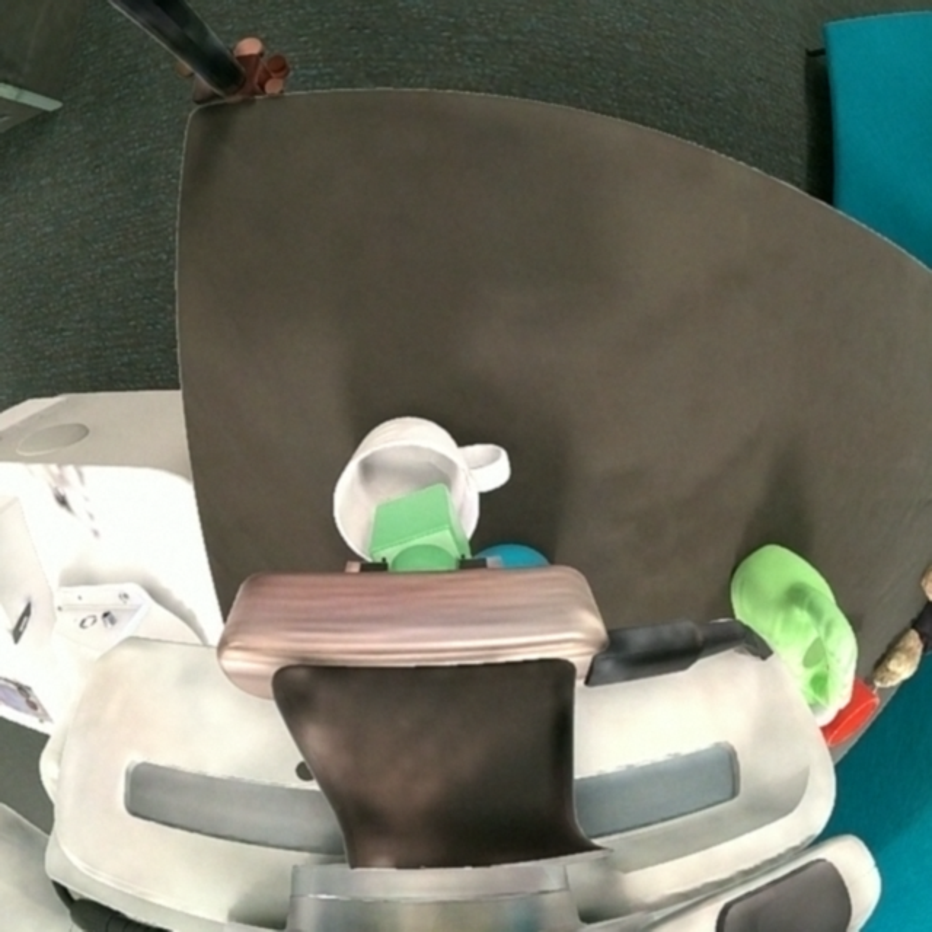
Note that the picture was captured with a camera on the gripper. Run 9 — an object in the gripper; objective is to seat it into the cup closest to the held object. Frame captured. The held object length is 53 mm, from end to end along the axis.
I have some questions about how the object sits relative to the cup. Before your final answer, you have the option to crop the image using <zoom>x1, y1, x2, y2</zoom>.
<zoom>280, 370, 550, 640</zoom>
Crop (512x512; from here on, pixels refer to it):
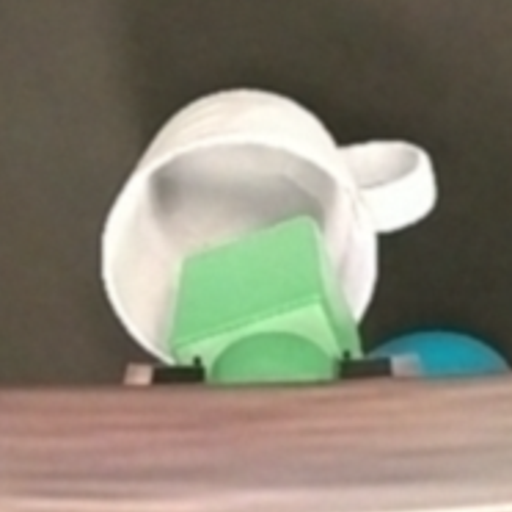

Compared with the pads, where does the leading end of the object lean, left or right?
Left

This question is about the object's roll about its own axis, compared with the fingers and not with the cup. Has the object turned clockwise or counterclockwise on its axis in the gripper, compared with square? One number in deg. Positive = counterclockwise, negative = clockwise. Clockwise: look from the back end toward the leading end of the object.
18

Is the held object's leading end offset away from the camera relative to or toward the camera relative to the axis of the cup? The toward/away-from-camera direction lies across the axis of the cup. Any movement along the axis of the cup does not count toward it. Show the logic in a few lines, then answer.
Leading end at x=270, y=292, cup at x=240, y=267
Gap along the axis ≈ 0.8 mm
Pushed straight in, it lands at x=270, y=290
Its miss has a component of 23.4 px away from the camera
Scale that way ≈ 3.88 px/mm
Offset = 23.4 / 3.88 = 6.0 mm
=> Away

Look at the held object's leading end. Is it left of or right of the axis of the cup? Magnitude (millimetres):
Right, 6.6 mm

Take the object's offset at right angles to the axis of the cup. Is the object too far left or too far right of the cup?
right

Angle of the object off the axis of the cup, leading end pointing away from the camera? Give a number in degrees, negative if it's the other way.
0

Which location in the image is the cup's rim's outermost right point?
x=372, y=267

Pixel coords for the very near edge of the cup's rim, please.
x=240, y=141

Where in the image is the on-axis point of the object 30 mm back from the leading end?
x=272, y=370
